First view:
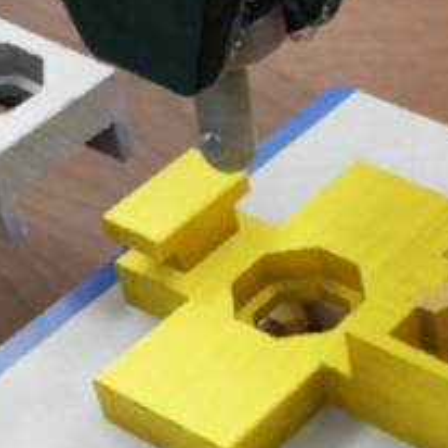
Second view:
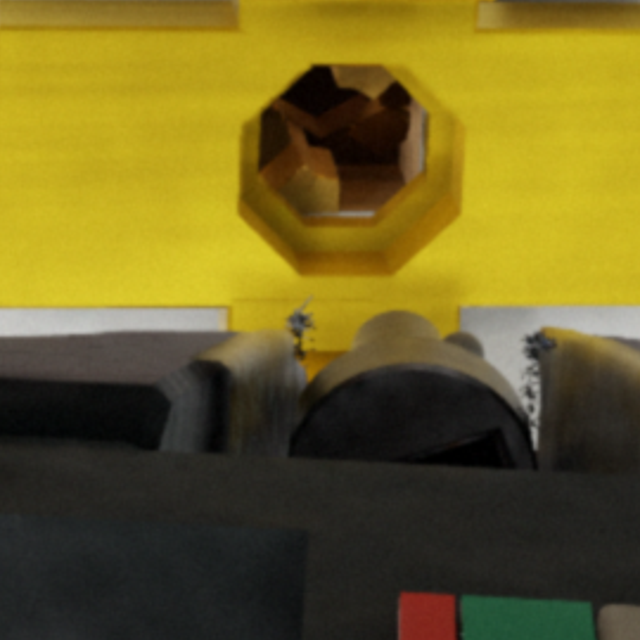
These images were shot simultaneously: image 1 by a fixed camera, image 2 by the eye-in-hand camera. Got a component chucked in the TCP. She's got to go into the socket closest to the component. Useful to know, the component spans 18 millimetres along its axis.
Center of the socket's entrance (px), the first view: (297,291)
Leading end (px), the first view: (231,165)
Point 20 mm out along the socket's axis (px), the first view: (271,141)
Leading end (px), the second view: (396,344)
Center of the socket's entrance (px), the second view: (352,170)
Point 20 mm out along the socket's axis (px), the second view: (392,289)
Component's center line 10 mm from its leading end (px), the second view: (404,416)
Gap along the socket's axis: 1.57 cm
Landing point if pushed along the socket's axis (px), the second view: (364,247)
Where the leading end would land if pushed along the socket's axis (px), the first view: (255,279)
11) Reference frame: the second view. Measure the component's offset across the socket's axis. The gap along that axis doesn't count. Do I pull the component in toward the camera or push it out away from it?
Pull it in toward the camera, 5.6 mm.
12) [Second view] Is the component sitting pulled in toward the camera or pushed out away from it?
Pushed out away from the camera, 5.6 mm.
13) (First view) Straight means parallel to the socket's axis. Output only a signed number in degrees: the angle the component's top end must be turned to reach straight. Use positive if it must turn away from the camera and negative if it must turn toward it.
-4
